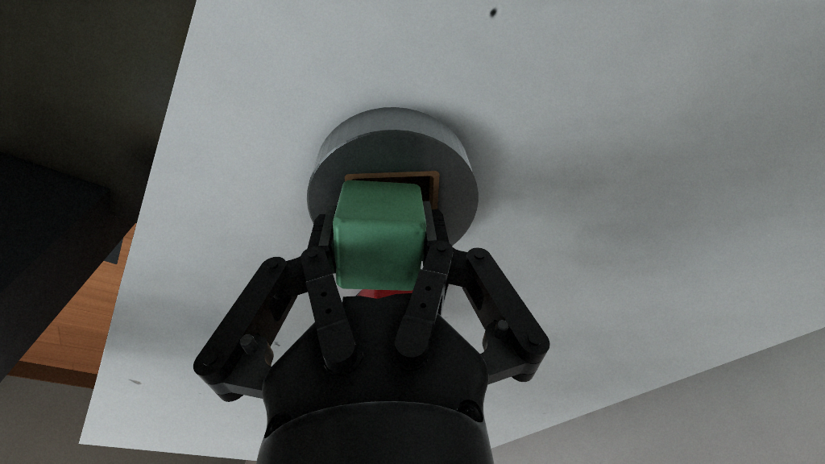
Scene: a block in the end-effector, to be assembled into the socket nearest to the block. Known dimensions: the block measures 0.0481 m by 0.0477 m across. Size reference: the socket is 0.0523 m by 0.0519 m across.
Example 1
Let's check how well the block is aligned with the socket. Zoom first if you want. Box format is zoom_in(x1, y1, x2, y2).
zoom_in(260, 130, 470, 340)
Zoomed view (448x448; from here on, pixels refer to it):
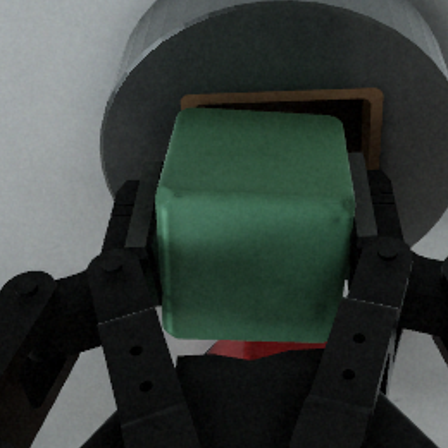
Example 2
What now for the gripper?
Tilt the block's back end 8° to the far side, pivoting on its leading end. Turn it 6° counterclockwise, as seen from its back end. Shift the block 9 mm right. Then guide it straight in.
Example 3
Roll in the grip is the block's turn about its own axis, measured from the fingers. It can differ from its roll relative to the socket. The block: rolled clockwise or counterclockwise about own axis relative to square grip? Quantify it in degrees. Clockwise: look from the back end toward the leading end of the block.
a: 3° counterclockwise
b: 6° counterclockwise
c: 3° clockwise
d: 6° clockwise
d
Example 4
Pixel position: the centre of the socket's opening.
(286, 171)
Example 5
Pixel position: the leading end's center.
(258, 178)
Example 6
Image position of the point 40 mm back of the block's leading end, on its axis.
(254, 257)
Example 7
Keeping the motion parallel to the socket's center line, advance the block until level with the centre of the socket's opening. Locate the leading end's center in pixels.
(258, 171)
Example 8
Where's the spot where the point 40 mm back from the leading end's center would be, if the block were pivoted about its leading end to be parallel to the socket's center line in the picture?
(256, 273)
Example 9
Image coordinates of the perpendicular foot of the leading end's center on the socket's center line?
(286, 178)
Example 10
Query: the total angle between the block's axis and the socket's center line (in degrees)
8°
